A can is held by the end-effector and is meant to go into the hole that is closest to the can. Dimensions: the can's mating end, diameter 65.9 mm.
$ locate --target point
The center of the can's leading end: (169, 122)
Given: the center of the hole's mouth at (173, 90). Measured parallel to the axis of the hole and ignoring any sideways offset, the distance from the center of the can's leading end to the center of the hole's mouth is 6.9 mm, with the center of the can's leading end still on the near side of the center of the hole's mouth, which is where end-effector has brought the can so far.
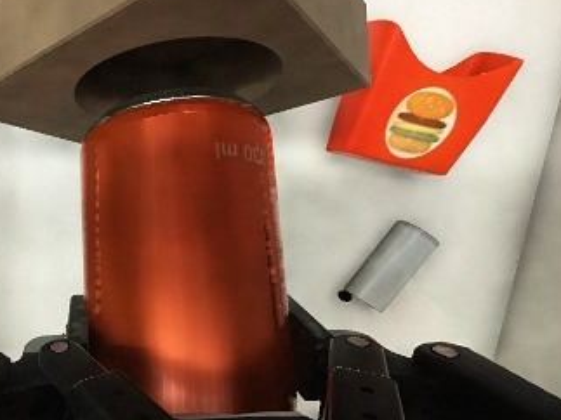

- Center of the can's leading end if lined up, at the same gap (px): (173, 110)
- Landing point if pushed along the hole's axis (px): (168, 104)

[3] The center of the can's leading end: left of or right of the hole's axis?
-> Left

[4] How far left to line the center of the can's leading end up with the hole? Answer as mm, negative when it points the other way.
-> -1.7

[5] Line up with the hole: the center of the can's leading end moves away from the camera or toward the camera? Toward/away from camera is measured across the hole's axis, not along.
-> Toward

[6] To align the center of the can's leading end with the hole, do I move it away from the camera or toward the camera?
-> Toward
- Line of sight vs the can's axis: 66°
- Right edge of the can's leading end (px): (249, 112)

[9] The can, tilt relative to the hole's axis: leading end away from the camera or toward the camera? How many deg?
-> Away, 5°

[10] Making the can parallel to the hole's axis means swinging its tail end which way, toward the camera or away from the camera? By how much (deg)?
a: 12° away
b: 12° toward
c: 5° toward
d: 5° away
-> d

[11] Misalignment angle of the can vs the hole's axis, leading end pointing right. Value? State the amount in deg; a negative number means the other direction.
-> -1
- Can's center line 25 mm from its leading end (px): (173, 189)
